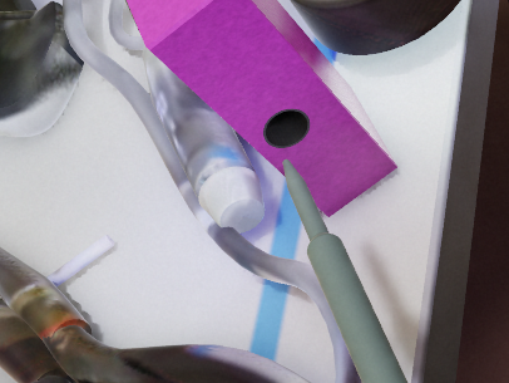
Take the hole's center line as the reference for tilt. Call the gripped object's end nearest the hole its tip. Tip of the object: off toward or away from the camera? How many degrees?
Away, 2°
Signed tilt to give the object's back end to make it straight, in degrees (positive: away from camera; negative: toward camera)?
+2°
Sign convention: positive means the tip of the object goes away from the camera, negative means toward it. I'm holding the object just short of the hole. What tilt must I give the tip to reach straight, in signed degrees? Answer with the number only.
-2
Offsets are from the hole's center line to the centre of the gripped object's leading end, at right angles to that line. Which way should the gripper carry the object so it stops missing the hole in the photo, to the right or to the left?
It should carry it to the right.
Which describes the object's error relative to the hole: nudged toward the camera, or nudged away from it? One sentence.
It's nudged toward the camera.
